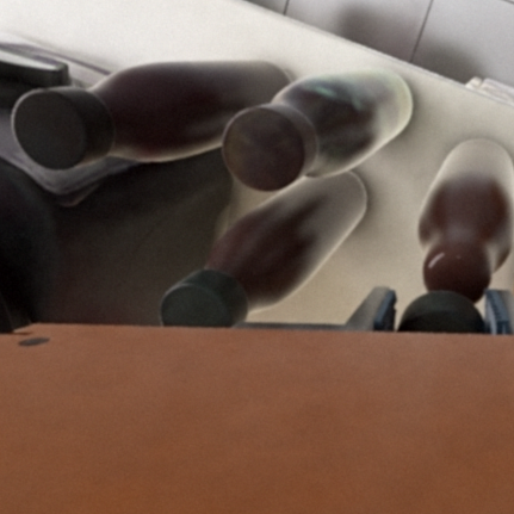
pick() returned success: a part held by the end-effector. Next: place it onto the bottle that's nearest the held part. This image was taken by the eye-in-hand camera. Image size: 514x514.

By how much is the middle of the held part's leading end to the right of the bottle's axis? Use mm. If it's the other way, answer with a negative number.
-0.8

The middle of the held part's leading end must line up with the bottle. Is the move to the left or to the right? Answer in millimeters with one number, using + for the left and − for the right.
-0.8

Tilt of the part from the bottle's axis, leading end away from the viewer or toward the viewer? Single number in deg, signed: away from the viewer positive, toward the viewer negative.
1

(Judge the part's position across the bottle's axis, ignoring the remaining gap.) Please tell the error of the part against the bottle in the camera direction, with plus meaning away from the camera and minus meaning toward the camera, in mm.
+14.6 mm

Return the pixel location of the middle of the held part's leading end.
(442, 330)

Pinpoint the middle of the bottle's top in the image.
(455, 282)

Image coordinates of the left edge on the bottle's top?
(427, 276)

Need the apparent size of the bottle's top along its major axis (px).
57

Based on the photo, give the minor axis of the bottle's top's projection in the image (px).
52

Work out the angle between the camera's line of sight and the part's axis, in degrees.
31

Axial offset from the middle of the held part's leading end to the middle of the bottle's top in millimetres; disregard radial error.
10.0 mm

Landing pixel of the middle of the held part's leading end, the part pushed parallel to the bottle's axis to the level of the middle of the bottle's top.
(445, 316)
